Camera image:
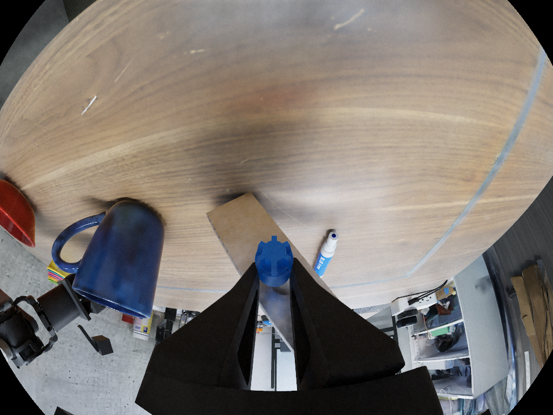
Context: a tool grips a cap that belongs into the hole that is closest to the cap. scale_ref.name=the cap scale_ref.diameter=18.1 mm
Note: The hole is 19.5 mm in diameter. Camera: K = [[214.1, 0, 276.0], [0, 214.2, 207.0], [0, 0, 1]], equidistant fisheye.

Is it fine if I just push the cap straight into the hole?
No. Swing the cap's rear end 3° away from the camera, pivoting on its leading end. Shift the cap 6.2 mm right and 1.9 mm away from the camera. Then guide it straight in.
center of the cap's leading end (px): (274, 271)
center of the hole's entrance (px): (284, 280)
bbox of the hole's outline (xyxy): [269, 266, 299, 294]
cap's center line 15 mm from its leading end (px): (274, 261)
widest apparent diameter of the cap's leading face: 32 px
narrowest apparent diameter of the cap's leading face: 30 px
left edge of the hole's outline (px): (269, 280)
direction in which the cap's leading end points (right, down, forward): [-0.01, 0.59, 0.81]
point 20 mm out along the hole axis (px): (285, 268)
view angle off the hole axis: 19°
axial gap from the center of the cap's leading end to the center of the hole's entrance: 19.8 mm
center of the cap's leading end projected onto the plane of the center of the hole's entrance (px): (274, 283)
